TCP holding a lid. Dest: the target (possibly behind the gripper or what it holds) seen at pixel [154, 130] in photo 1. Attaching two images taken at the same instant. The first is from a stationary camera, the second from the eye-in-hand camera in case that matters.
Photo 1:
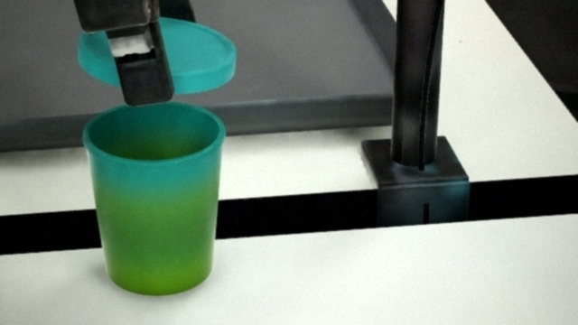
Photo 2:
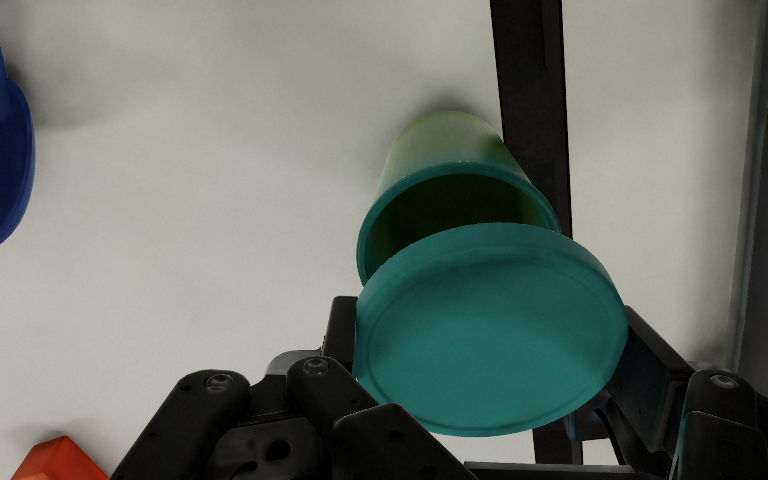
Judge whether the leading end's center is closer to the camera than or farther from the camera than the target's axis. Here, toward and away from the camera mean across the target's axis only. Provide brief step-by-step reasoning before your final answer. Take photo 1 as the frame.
Photo 1: leading end at (156, 63), target at (154, 130)
Photo 2: leading end at (482, 329), target at (458, 260)
Let g be the gap along the axis, d the offset away from photo 1's camera, and s the offset to the right in photo 1
s ≈ 2.3 mm
In photo 1 it looks 30.7 mm out along the axis: 0.9 g + 0.44 d = 30.7
In photo 2 it looks 4.0 mm across the axis (right is positive): 1.0 d - 0.04 s = 4.0
Solving: g = 32.1 mm, d = 4.1 mm
Answer: farther
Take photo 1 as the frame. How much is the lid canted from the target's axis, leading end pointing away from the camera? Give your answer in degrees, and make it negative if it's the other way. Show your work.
If it were straight, the lid would be seen about 66° from end-on
It's seen about 68° from end-on
Its back end leans 68 - 66 = 2° farther from the camera, so its leading end points closer to the camera
Answer: -2
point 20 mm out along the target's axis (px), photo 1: (152, 91)
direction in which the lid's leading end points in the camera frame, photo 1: [-0.11, 0.90, 0.42]
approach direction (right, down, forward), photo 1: [-0.01, 0.89, 0.46]
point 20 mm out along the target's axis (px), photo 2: (463, 297)
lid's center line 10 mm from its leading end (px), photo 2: (488, 357)
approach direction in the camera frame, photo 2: [0.04, -0.51, 0.86]
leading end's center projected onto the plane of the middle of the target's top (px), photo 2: (471, 265)
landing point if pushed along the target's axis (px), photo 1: (158, 126)
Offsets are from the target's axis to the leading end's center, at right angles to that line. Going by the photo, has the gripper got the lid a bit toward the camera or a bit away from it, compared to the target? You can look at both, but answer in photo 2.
A bit away from the camera, 2.5 mm.
